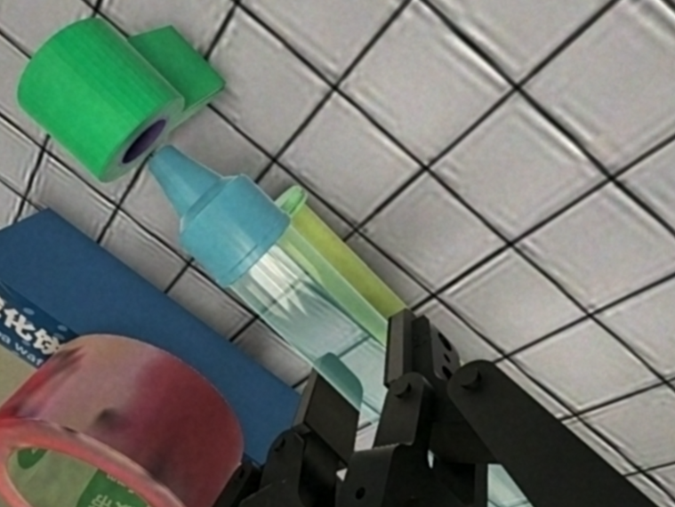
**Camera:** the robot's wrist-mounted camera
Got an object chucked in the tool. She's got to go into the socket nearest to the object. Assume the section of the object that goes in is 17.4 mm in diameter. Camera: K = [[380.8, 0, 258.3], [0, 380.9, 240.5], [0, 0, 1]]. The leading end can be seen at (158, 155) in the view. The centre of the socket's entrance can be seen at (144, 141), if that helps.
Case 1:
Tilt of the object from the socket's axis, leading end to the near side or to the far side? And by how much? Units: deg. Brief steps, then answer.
Leading end at (158, 155)
50 mm back along its center line: (261, 257)
If it were straight, that would be at (262, 255)
The difference has a component of 1.5 px to the near side
At about 0.52 px/mm, that's 1.5 / 0.52 = 2.9 mm
Its tail end leans asin(2.9 / 50) = 3° that way, so its leading end points to the far side
Final answer: Far side, 3°

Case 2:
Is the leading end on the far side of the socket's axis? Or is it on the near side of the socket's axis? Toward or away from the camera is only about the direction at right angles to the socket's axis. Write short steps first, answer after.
Leading end at (158, 155), socket at (144, 141)
Gap along the axis ≈ 5.5 mm
Pushed straight in, it lands at (146, 143)
Its miss has a component of 2.9 px to the far side
Scale that way ≈ 0.71 px/mm
Offset = 2.9 / 0.71 = 4.1 mm
Final answer: Far side
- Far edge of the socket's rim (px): (149, 146)
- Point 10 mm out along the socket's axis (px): (167, 163)
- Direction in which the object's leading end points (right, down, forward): [-0.71, -0.70, -0.09]
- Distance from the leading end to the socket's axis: 4.1 mm
